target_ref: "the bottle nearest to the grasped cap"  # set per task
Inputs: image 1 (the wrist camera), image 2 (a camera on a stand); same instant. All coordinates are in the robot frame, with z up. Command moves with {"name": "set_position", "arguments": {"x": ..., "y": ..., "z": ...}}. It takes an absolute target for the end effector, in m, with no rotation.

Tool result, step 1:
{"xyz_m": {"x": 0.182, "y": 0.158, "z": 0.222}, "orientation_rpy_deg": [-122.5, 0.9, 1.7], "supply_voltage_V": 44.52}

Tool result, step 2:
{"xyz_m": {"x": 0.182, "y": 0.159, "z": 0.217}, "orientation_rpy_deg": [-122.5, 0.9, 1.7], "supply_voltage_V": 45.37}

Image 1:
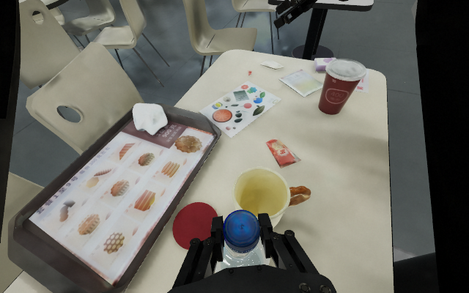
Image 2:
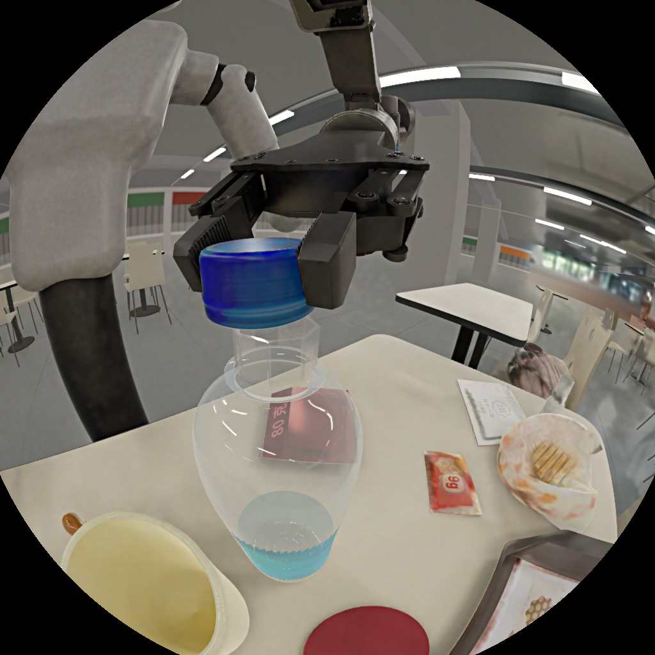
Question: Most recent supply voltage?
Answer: 45.37 V

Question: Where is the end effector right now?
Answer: {"x": 0.182, "y": 0.159, "z": 0.217}
